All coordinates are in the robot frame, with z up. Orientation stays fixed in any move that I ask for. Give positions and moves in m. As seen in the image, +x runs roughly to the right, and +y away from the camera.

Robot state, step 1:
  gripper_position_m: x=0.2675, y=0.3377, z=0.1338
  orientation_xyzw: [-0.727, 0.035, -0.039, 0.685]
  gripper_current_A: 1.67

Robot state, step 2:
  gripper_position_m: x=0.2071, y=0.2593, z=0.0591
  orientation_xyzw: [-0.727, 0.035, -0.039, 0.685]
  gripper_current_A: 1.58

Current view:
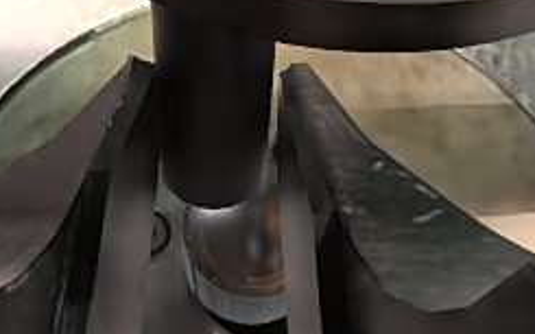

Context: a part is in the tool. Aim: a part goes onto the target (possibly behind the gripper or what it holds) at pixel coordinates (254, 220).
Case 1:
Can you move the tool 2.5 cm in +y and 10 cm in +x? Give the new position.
x=0.3071, y=0.2843, z=0.0591

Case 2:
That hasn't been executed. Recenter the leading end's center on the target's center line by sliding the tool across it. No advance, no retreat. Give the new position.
x=0.2133, y=0.2508, z=0.0591

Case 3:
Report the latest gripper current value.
1.58 A

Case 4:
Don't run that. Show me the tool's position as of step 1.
x=0.2675, y=0.3377, z=0.1338
